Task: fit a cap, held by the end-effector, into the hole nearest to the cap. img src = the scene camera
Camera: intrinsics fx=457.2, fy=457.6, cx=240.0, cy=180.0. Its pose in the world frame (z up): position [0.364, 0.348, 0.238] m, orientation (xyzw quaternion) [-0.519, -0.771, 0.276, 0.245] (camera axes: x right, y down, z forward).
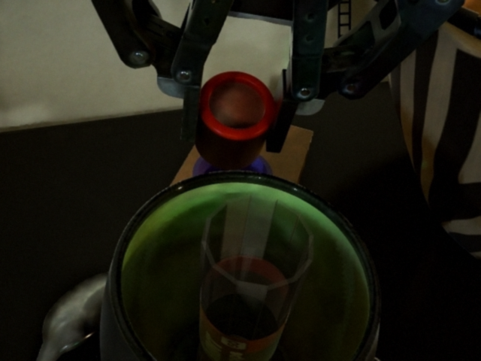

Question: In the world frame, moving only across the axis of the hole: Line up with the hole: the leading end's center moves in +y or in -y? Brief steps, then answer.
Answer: Move right ≈ 4.6 mm, along [-0.29, 0.96, 0.00]
Move away from the camera ≈ 5.8 mm, along [-0.96, -0.29, 0.00]
y: 4.6 × 0.96 + 5.8 × -0.29 = 2.7 mm
So: +y
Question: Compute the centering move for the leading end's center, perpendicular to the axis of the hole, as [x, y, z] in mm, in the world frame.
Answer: [-6.9, 2.7, 0.0]
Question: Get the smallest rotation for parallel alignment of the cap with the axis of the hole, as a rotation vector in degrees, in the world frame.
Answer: [11, -18, 0]
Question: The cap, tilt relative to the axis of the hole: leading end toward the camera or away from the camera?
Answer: away
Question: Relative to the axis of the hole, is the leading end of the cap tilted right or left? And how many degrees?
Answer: left, 5°
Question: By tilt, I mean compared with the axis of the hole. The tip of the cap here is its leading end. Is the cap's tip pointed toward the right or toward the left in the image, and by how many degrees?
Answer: Toward the left, 5°
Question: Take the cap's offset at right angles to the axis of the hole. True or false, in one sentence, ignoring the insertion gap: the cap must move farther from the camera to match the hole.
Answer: True, it must move farther from the camera.
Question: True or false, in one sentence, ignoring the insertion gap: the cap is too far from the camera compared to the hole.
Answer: False, it is not too far from the camera.
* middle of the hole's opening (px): [232, 173]
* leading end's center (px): [228, 138]
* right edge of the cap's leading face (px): [263, 143]
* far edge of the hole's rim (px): [235, 149]
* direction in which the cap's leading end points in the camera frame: [-0.15, 0.38, 0.91]
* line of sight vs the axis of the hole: 44°
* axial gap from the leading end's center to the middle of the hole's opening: 33.4 mm
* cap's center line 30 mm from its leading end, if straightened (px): [233, 93]
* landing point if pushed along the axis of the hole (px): [224, 179]
